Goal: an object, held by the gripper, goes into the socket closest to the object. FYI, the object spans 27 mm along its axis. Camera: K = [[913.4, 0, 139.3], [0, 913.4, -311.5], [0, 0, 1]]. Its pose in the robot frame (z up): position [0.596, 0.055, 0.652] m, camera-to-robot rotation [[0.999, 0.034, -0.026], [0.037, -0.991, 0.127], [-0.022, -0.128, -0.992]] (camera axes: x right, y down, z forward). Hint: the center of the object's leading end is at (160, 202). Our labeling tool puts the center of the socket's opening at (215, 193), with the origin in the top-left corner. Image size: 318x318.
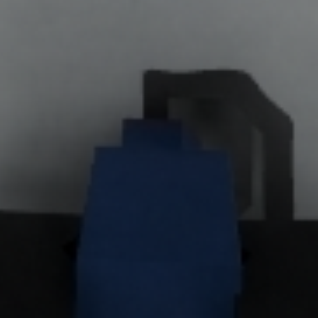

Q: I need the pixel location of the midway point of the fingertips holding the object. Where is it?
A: (157, 288)

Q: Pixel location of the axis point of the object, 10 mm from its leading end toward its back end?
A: (159, 263)

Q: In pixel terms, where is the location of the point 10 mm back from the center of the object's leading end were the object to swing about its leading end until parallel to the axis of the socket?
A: (161, 249)

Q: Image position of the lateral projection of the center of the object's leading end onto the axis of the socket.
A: (216, 197)

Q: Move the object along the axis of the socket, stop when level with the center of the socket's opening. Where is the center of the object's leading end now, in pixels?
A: (160, 197)

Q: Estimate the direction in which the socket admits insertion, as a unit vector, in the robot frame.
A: [0.00, 0.00, -1.00]

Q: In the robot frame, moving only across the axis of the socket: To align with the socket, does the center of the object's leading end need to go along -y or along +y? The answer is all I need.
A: +y

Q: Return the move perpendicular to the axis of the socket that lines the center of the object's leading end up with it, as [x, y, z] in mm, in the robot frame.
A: [5.6, 0.7, 0.0]

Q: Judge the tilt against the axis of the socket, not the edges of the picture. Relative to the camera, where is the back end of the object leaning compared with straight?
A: Away from the camera

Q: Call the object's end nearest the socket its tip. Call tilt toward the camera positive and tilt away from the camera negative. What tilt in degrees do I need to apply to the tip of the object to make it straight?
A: -7°

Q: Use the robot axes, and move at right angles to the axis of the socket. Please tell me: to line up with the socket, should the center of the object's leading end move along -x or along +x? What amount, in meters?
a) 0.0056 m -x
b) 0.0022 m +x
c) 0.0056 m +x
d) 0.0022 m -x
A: c

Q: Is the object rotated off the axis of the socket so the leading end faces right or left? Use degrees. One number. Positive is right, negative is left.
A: +1

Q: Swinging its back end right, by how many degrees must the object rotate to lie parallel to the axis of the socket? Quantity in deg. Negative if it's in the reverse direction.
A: +1

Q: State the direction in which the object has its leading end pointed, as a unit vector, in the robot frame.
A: [0.01, 0.12, -0.99]
